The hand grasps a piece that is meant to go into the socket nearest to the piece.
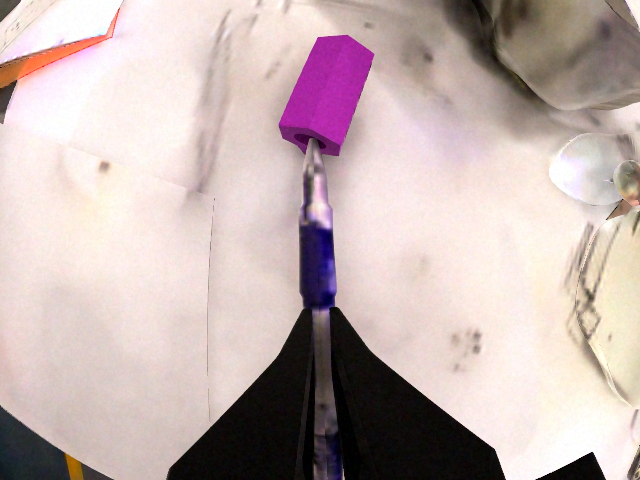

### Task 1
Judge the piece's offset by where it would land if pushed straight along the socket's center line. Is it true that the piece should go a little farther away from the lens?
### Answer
Yes
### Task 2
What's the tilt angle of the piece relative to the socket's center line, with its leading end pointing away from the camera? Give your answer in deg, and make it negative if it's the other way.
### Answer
4
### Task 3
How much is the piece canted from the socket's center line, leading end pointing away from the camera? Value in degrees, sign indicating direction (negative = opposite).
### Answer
4
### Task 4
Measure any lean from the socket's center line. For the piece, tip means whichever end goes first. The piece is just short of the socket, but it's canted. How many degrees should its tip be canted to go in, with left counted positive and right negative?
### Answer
-21°
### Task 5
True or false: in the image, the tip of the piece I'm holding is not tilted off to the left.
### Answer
False
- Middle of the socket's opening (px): (309, 141)
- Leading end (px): (312, 139)
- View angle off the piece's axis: 70 deg
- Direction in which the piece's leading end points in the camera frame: [-0.04, -1.00, 0.03]
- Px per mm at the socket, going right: 2.6
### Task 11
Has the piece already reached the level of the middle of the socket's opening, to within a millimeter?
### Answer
Yes
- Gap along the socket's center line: 0.8 mm
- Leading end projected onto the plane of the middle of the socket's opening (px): (313, 137)
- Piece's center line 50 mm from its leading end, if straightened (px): (265, 269)
